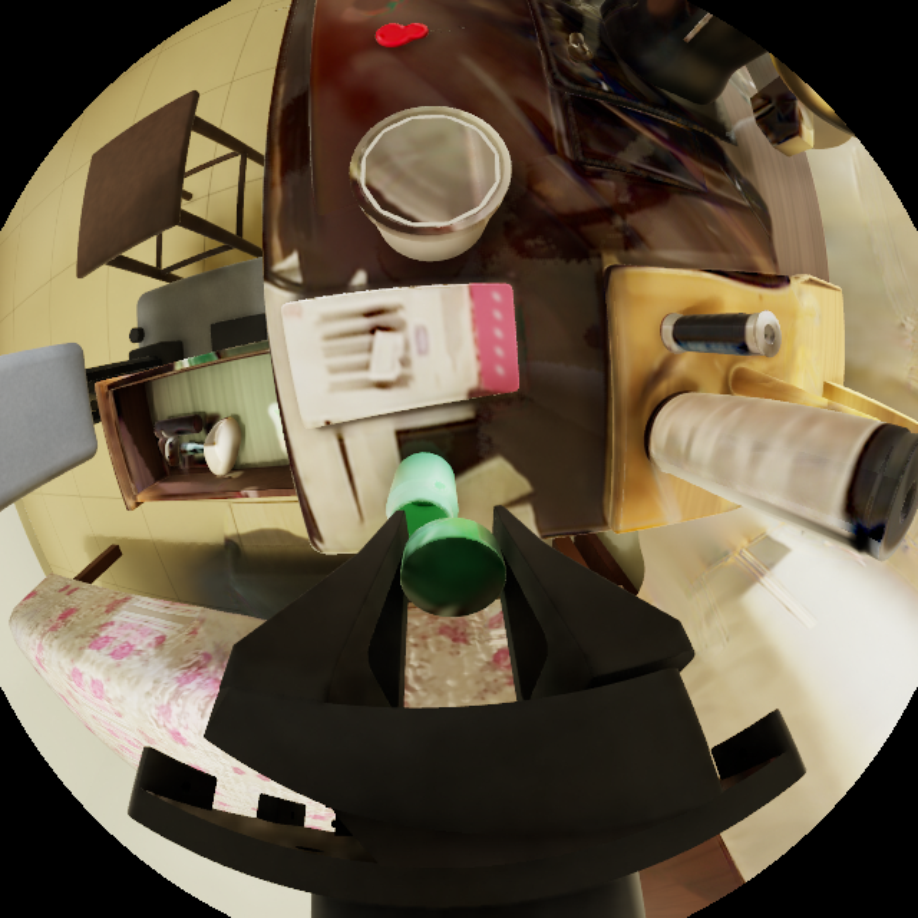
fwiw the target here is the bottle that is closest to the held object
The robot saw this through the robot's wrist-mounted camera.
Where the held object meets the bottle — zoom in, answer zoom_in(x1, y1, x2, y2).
zoom_in(330, 400, 550, 620)
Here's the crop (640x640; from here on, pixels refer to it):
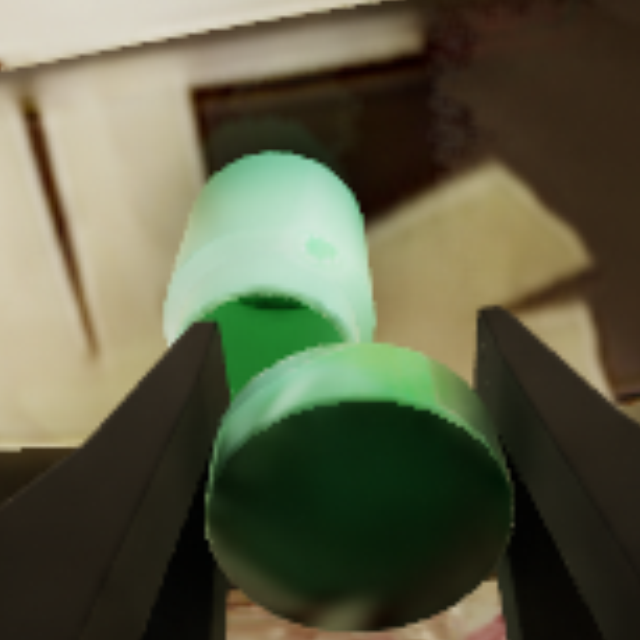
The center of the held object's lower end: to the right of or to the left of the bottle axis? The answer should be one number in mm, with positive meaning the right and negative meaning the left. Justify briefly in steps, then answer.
Leading end at [356, 462], bottle at [265, 372]
Gap along the axis ≈ 27.7 mm
Pushed straight on, it lands at [346, 335]
Its miss has a component of 81.3 px to the right
Scale that way ≈ 7.82 px/mm
Offset = 81.3 / 7.82 = 10.4 mm
Answer: 10.4
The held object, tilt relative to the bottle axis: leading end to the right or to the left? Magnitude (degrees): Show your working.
Leading end at [356, 462]
10 mm back along its center line: [360, 523]
If it were straight, that would be at [361, 522]
The difference has a component of 0.4 px to the left
At about 10.52 px/mm, that's 0.4 / 10.52 = 0.0 mm
Its tail end leans asin(0.0 / 10) = 0° that way
Answer: 0°
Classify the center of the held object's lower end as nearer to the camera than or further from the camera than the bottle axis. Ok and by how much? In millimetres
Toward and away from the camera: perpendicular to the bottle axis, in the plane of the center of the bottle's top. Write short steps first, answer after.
Leading end at [356, 462], bottle at [265, 372]
Gap along the axis ≈ 27.7 mm
Pushed straight on, it lands at [346, 335]
Its miss has a component of 37.0 px nearer to the camera
Scale that way ≈ 6.78 px/mm
Offset = 37.0 / 6.78 = 5.5 mm
Answer: 5.5 mm nearer
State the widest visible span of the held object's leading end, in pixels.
283
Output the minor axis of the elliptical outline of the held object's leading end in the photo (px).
226
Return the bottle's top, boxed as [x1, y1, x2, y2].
[169, 285, 362, 451]
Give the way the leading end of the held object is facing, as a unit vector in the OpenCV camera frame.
[-0.06, -0.34, 0.94]
